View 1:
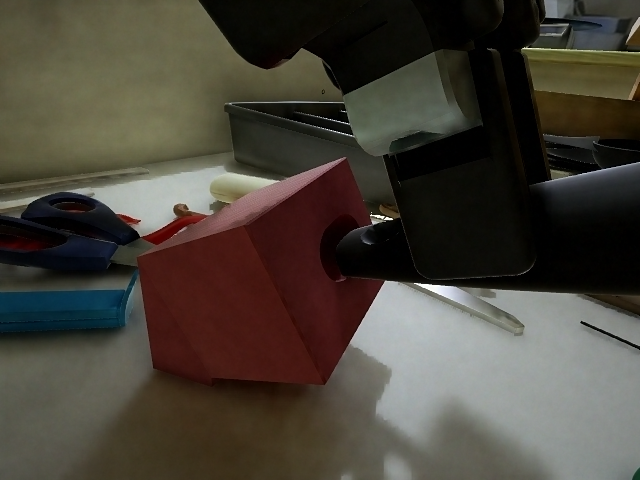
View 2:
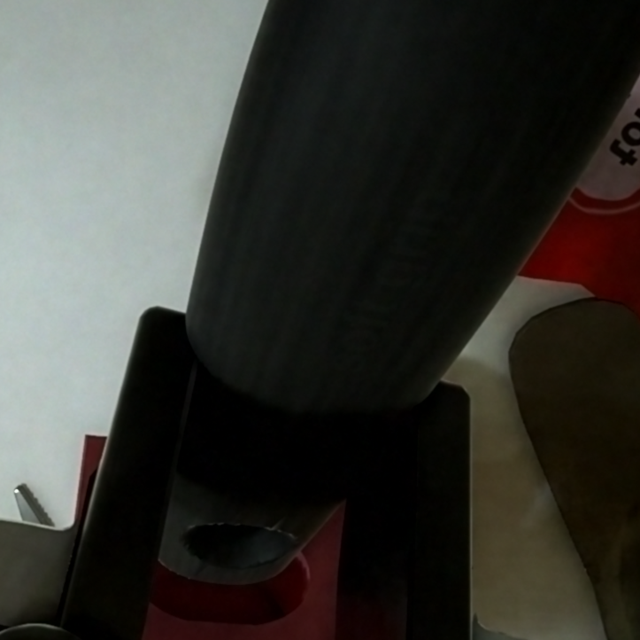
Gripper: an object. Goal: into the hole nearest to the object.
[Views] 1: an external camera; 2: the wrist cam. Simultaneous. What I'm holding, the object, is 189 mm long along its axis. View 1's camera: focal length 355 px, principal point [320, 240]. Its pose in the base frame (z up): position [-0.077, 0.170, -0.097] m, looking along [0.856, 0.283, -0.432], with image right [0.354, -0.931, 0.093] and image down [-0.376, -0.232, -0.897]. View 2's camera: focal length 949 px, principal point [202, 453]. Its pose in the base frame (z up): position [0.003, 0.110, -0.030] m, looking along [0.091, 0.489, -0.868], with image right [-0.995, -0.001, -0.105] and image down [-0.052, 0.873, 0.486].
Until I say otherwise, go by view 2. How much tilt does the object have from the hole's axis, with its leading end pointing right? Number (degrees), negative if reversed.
-5.6
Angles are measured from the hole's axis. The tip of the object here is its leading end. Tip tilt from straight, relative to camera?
3.5° toward the camera.
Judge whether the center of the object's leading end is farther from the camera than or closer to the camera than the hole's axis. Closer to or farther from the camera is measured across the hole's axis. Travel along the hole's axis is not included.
Farther
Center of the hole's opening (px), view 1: [343, 246]
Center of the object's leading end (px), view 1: [349, 251]
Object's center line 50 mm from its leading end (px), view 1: [552, 233]
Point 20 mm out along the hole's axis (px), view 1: [409, 232]
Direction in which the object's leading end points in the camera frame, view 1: [-0.77, 0.09, 0.64]
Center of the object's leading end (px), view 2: [216, 554]
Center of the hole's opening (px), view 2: [222, 571]
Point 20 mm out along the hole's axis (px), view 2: [239, 507]
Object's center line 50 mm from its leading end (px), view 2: [315, 334]
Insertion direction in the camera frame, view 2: [-0.09, 0.52, 0.85]
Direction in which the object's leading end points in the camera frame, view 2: [-0.19, 0.54, 0.82]
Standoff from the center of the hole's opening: 0.5 mm
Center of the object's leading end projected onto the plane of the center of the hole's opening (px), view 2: [216, 555]
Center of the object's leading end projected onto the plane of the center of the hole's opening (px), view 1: [347, 251]
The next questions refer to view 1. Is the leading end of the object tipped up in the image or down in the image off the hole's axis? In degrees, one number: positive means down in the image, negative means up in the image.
-4.6
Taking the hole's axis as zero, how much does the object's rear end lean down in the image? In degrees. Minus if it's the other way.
4.6
